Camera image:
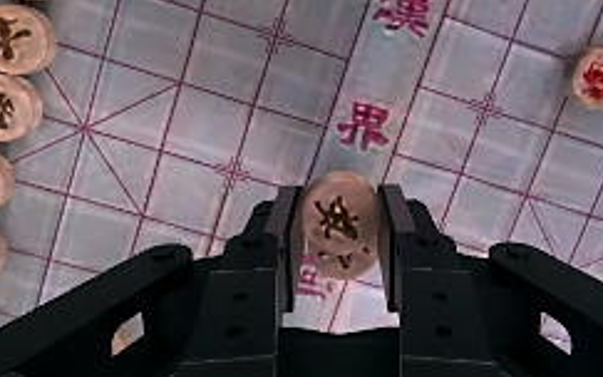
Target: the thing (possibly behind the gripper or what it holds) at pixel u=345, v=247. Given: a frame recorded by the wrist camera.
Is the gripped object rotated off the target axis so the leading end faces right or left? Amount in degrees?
Right, 4.4°
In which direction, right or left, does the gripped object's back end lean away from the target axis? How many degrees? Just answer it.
Left, 4.4°
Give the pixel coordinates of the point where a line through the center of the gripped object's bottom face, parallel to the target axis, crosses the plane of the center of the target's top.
(339, 202)
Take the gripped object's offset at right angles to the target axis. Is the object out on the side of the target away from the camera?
No
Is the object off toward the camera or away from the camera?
toward the camera
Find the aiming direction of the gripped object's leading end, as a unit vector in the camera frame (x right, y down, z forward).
[0.01, -0.24, 0.97]
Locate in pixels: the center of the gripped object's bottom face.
(340, 206)
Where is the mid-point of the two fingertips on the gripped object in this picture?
(340, 222)
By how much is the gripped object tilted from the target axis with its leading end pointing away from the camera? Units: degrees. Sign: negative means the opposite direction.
-3.3
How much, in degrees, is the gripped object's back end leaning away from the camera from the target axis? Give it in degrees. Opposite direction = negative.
3.3
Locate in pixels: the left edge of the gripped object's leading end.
(302, 213)
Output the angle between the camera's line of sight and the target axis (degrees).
23.2°
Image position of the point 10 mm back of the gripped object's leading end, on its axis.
(340, 219)
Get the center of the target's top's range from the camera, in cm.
17.0 cm
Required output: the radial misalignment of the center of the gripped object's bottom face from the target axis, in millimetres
16 mm
